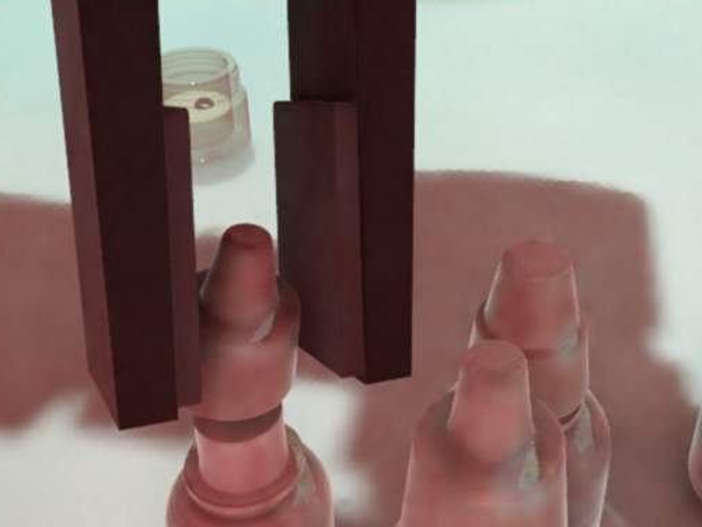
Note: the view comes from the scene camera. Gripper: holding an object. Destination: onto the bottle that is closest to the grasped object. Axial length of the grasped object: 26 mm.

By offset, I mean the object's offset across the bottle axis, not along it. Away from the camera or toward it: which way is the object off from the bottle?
away
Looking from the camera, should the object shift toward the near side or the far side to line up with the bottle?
Near side
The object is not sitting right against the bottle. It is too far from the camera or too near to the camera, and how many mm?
Too far from the camera, by 2.2 mm.
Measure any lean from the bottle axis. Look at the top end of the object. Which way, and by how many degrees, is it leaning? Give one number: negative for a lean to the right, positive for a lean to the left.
-10.5°
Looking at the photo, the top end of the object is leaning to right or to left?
right
